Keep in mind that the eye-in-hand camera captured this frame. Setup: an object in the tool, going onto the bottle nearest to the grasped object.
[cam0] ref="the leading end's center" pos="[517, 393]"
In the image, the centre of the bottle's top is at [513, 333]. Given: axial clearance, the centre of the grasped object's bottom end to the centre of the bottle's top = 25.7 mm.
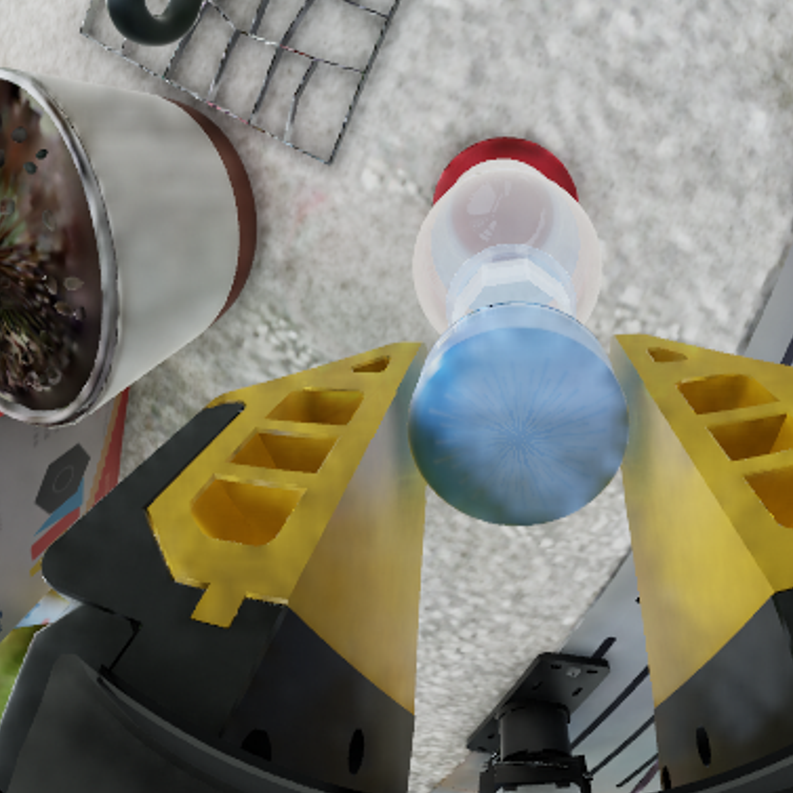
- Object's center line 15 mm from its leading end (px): [518, 427]
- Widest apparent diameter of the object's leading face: 192 px
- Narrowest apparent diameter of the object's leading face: 175 px
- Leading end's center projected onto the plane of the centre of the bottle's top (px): [513, 341]
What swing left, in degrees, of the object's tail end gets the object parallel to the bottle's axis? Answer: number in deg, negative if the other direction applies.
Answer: -1.1
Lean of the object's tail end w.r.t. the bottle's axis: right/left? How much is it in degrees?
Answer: Left, 1.1°
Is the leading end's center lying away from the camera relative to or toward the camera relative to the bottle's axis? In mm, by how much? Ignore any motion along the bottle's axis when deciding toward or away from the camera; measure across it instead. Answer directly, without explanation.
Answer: Away, 2 mm
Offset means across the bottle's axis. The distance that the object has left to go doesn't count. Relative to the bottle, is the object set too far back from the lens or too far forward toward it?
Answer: Too far back from the lens, 2 mm.
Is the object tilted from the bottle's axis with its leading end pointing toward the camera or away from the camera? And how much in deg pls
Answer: Away, 6.2°
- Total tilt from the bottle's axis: 6.3°
